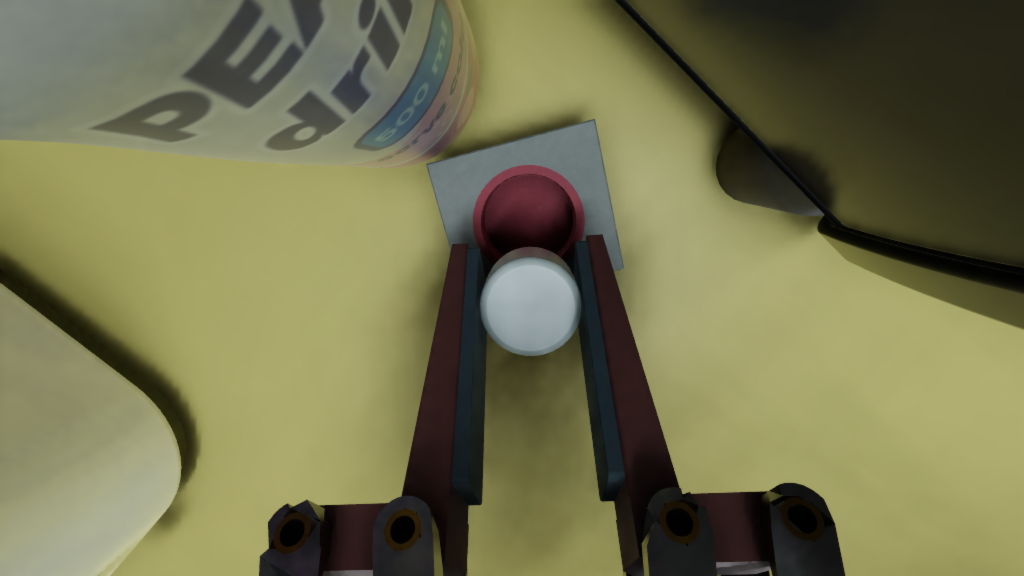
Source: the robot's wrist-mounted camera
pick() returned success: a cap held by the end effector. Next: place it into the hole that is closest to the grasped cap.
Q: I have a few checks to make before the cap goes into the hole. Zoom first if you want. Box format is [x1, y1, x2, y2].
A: [410, 110, 760, 460]
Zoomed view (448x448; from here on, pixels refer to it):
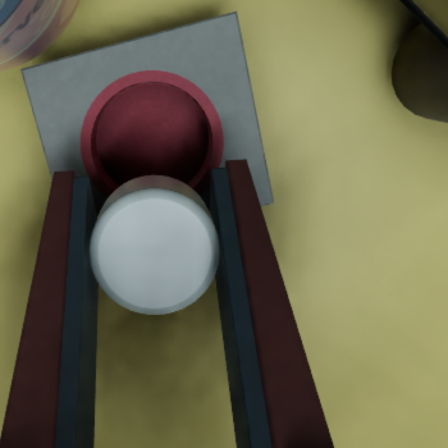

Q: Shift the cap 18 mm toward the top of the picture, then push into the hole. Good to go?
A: Yes. It's already straight, so go ahead.

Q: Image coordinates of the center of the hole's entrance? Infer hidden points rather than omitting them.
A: (151, 144)

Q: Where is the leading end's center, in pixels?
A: (154, 232)

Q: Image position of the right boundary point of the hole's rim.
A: (212, 144)

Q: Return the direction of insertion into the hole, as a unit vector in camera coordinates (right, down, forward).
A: [0.05, -0.23, 0.97]

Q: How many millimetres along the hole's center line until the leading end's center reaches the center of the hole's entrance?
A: Unclear from nearly end-on: roughly 8 to 23 mm. A side view would help.

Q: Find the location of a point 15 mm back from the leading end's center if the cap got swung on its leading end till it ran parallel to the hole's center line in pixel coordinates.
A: (153, 250)

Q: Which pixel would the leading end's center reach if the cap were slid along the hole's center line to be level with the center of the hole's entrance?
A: (154, 216)

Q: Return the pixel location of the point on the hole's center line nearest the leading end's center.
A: (150, 151)
